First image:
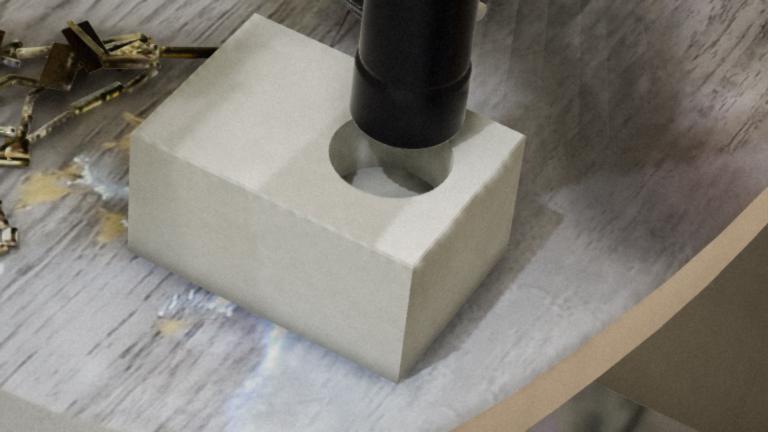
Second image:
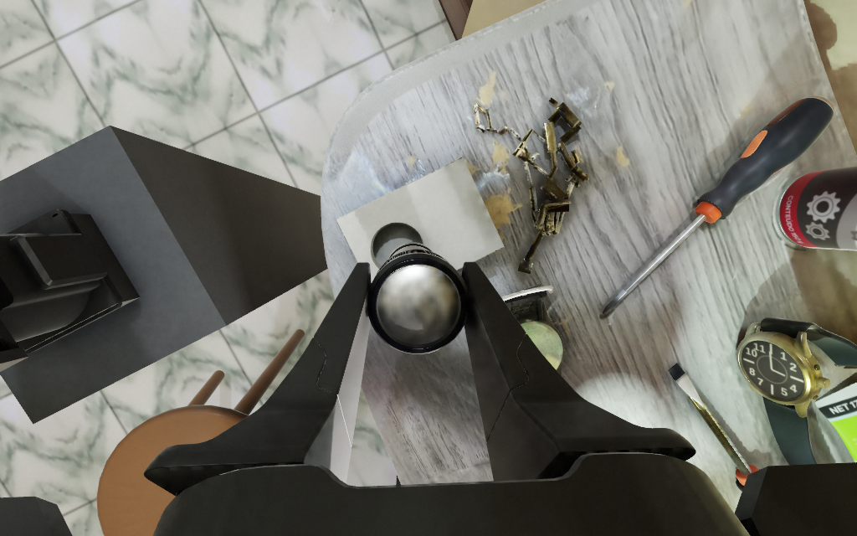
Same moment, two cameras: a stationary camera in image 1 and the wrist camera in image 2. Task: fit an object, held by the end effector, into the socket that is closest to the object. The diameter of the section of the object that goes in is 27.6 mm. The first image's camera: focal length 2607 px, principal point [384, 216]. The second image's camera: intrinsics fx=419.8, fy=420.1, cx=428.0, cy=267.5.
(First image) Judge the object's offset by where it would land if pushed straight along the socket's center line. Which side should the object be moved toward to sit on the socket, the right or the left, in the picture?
left
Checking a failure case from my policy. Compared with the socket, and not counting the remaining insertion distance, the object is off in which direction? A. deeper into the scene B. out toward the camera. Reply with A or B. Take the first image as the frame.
A
